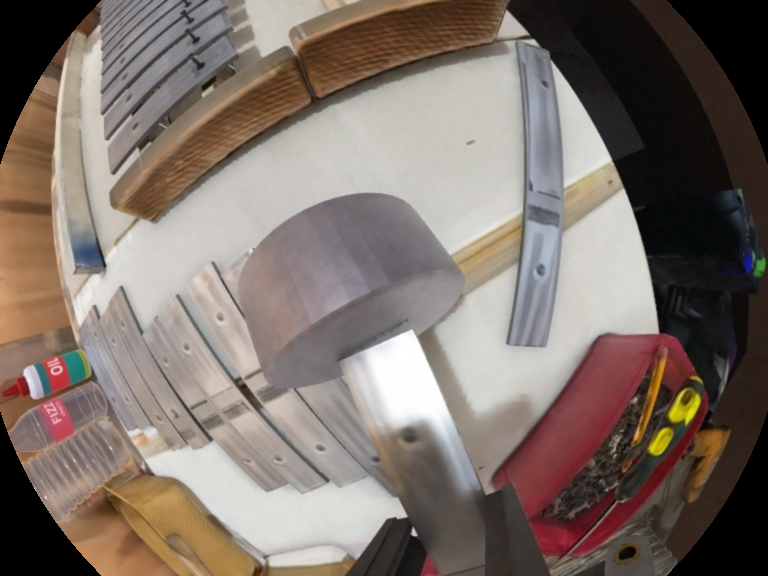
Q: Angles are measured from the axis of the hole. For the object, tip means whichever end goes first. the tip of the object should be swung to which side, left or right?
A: left

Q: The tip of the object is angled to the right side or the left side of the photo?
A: It is angled to the right side.

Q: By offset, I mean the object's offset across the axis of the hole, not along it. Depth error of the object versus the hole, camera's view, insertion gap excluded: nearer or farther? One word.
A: nearer

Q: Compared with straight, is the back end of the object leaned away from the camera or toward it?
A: Away from the camera

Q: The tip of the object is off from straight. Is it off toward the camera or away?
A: toward
